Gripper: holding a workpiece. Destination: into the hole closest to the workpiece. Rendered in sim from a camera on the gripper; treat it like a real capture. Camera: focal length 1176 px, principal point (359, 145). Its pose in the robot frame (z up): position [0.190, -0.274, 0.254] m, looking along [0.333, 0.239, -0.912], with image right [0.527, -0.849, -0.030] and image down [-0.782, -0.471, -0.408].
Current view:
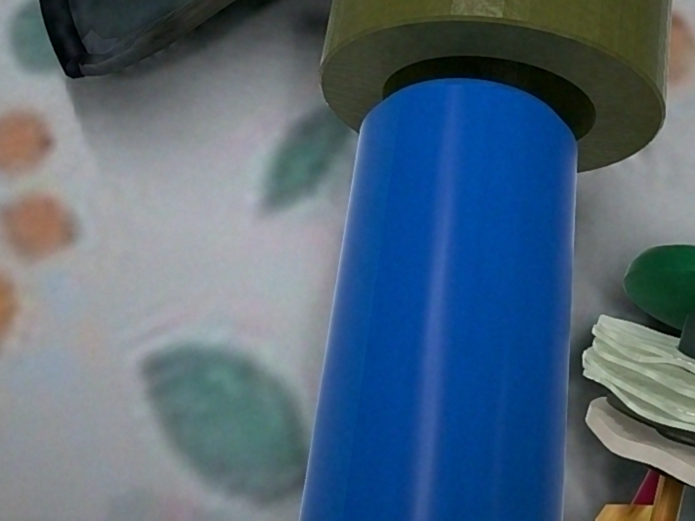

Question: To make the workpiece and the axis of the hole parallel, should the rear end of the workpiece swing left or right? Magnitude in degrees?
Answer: left, 2°
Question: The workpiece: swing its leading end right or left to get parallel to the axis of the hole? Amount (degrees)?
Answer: right, 2°
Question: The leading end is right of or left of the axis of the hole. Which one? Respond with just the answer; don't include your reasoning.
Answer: left
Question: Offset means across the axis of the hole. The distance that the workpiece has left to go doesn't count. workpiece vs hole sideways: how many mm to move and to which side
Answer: 2.6 mm, right
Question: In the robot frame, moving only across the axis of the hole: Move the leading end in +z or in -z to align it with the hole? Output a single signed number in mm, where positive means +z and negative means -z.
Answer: -4.1
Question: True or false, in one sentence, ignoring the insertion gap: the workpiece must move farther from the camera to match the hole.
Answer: True, it must move farther from the camera.
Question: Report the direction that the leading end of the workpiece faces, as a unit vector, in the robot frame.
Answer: [0.90, 0.41, -0.12]
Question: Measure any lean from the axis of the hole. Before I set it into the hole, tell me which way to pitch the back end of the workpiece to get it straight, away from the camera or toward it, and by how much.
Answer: Away from the camera by 7°
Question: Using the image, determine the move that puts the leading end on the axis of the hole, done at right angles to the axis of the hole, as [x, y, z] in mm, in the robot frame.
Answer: [1.0, -2.4, -4.1]
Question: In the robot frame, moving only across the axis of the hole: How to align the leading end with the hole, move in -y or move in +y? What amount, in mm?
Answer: -y, 2.4 mm
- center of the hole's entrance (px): (487, 108)
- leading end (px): (468, 132)
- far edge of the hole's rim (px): (481, 151)
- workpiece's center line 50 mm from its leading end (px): (439, 432)
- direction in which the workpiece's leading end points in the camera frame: [0.13, -0.85, 0.51]
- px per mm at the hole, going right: 6.0
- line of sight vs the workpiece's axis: 58°
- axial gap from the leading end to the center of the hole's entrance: 6.8 mm
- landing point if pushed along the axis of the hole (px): (473, 95)
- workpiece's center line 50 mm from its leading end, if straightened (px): (427, 441)
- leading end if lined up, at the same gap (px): (483, 145)
